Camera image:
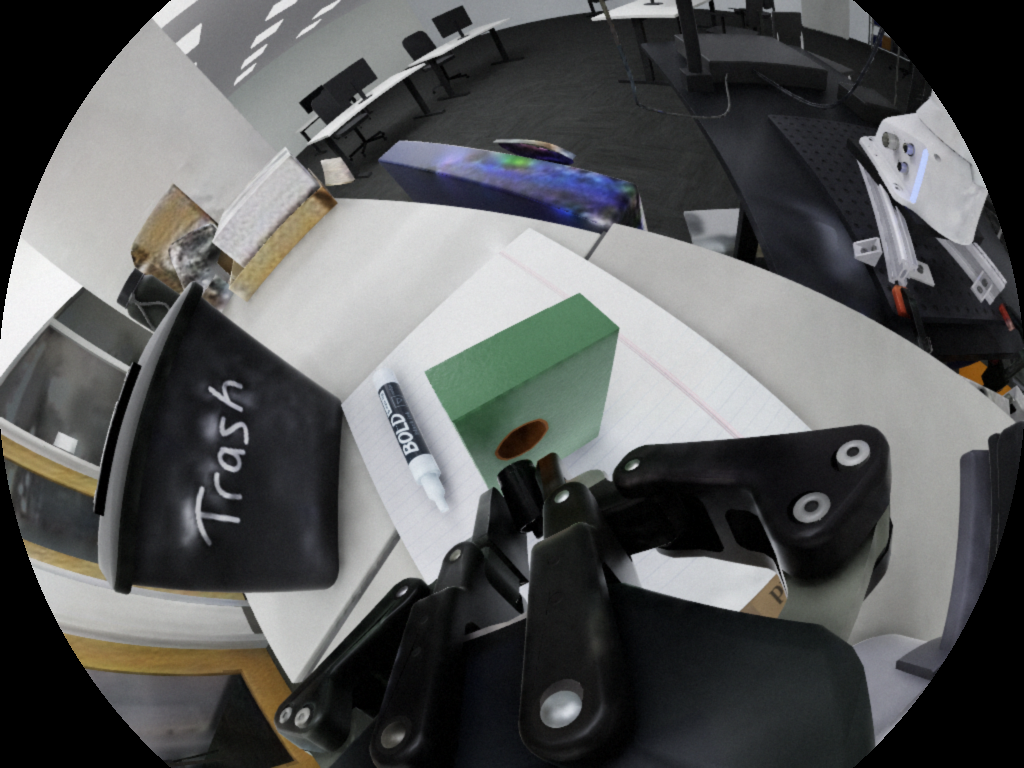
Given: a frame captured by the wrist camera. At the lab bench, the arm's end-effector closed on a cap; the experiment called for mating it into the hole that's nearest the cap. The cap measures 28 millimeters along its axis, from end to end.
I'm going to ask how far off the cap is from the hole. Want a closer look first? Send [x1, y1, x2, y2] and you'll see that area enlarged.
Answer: [420, 380, 600, 560]
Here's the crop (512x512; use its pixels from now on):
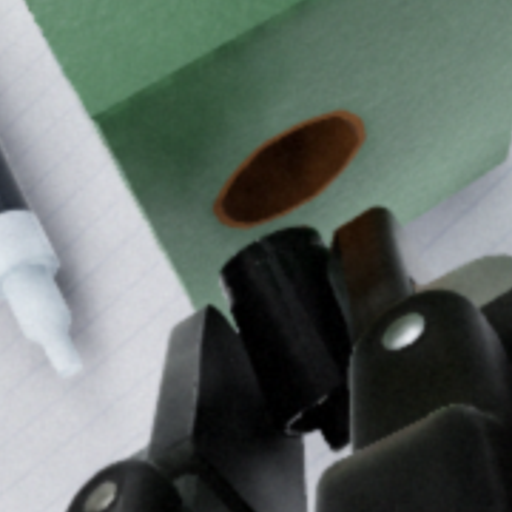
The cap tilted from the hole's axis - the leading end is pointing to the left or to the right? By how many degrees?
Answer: Right, 5 degrees
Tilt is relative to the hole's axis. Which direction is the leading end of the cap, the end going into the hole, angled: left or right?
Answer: right
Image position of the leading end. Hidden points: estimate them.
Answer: x=268, y=256
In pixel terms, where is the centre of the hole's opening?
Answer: x=291, y=172
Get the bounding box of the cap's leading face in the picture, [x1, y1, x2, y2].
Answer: [217, 223, 318, 286]
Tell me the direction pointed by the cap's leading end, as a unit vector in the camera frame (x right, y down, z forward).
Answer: [-0.42, -0.71, 0.56]
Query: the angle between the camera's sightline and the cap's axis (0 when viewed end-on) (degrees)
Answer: 69 degrees
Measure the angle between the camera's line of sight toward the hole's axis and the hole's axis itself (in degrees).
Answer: 66 degrees
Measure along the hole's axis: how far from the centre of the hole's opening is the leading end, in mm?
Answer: 8.7 mm
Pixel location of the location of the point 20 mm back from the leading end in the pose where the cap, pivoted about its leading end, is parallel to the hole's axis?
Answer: x=349, y=377
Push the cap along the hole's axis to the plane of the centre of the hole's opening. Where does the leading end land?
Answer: x=236, y=206
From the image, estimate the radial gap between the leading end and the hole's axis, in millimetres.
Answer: 9.0 mm
